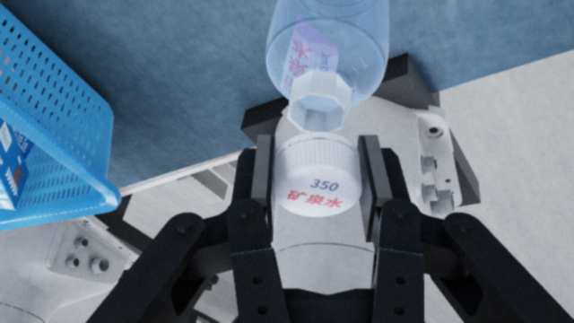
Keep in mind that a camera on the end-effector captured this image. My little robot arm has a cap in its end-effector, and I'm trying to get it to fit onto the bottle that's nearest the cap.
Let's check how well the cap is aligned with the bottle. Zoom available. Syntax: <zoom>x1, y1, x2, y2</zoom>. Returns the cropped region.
<zoom>210, 50, 390, 230</zoom>
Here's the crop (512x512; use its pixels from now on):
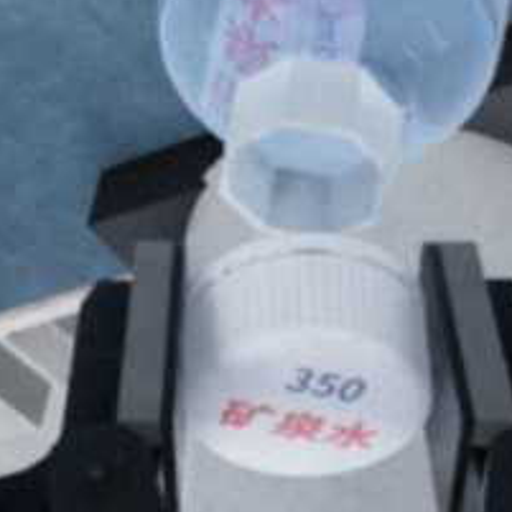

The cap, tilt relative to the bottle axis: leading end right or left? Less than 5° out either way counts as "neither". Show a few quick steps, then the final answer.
Leading end at (303, 312)
10 mm back along its center line: (306, 370)
If it were straight, that would be at (295, 371)
The difference has a component of 10.3 px right
At about 7.49 px/mm, that's 10.3 / 7.49 = 1.4 mm
Its back end leans asin(1.4 / 10) = 8° that way, so its leading end points left
Answer: left

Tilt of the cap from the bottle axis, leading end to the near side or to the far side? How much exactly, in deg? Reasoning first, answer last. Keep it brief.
Leading end at (303, 312)
10 mm back along its center line: (306, 370)
If it were straight, that would be at (295, 371)
The difference has a component of 2.3 px to the near side
At about 4.21 px/mm, that's 2.3 / 4.21 = 0.5 mm
Its back end leans asin(0.5 / 10) = 3° that way, so its leading end points to the far side
Answer: far side, 3°

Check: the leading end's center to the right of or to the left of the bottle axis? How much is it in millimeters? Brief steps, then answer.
Leading end at (303, 312), bottle at (305, 184)
Gap along the axis ≈ 25.5 mm
Pushed straight on, it lands at (322, 175)
Its miss has a component of 15.0 px right
Scale that way ≈ 6.68 px/mm
Offset = 15.0 / 6.68 = 2.2 mm
Answer: right, 2.2 mm

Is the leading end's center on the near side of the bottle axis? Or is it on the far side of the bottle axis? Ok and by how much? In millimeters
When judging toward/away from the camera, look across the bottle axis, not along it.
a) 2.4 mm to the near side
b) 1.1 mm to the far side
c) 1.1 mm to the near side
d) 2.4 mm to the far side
a

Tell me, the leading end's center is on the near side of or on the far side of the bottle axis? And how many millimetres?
near side, 2.4 mm

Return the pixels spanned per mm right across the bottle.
6.6

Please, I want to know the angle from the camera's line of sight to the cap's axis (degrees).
51°
